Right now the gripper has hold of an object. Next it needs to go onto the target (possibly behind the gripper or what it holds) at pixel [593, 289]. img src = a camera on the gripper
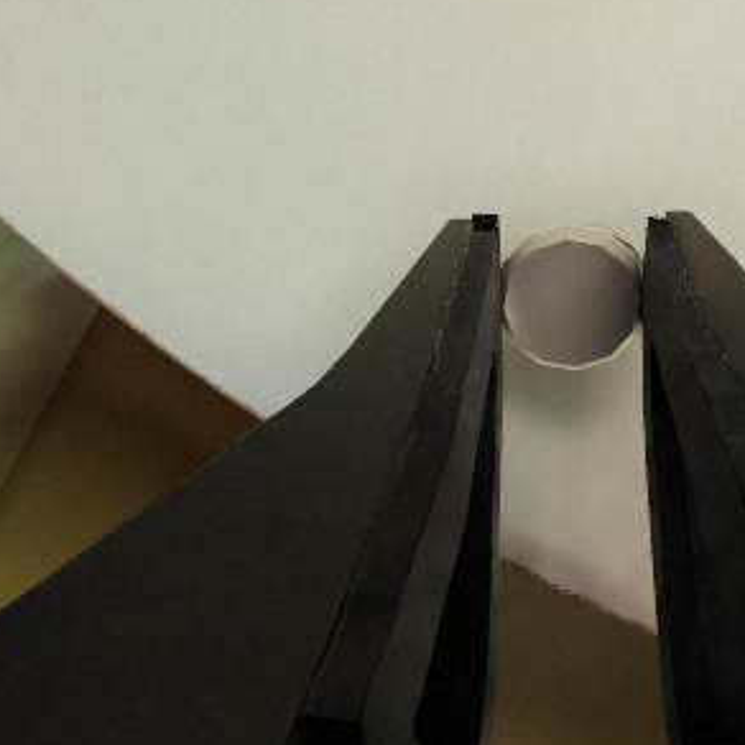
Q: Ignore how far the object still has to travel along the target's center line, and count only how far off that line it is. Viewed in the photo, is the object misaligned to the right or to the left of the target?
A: Left
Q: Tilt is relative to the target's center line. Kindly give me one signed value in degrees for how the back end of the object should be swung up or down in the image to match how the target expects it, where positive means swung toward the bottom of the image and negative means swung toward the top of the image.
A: -15°
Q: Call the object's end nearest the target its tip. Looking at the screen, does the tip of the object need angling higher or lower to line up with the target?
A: Lower
